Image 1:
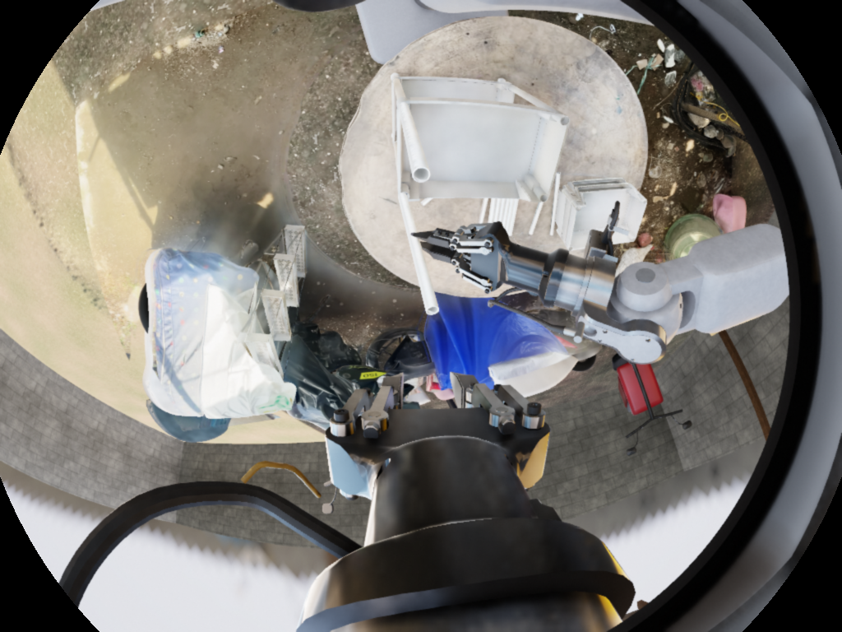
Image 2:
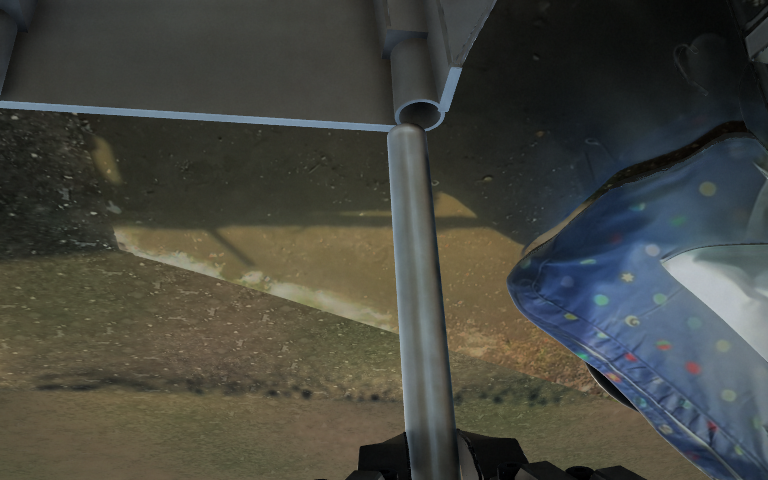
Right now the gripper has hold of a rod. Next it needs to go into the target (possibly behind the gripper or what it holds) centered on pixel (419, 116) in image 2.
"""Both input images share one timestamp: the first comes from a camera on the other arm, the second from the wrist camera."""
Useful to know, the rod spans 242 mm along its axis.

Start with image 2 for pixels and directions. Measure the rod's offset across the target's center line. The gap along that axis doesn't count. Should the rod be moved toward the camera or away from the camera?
toward the camera
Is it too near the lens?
No
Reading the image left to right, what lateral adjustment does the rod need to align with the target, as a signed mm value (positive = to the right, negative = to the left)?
+5.3 mm
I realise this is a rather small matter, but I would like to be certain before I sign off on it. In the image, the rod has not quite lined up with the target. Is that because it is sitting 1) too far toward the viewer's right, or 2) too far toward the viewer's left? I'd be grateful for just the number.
2
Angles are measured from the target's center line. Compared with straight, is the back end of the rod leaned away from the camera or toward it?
Toward the camera
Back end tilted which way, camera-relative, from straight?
Toward the camera.
